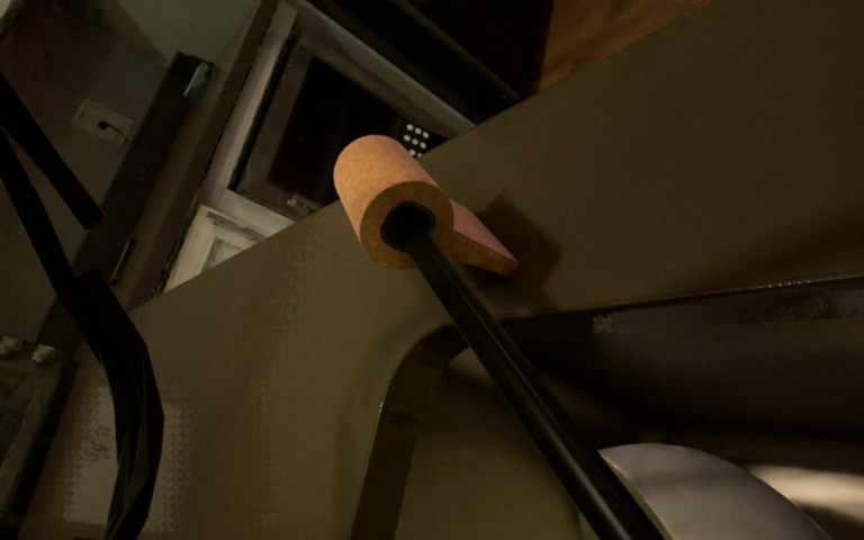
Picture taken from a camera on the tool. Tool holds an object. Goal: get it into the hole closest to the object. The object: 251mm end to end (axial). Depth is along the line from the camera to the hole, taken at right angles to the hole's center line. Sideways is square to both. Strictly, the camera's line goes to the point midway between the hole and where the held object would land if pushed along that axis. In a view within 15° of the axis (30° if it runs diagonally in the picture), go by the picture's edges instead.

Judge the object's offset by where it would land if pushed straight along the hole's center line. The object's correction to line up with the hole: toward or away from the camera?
Toward
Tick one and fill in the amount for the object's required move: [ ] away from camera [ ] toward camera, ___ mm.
Toward camera, 4 mm
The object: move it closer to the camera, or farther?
Closer
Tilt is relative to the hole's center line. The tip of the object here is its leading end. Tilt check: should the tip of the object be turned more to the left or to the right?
right
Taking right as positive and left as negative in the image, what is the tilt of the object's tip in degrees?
-1.6°
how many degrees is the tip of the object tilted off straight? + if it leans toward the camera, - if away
+2.3°
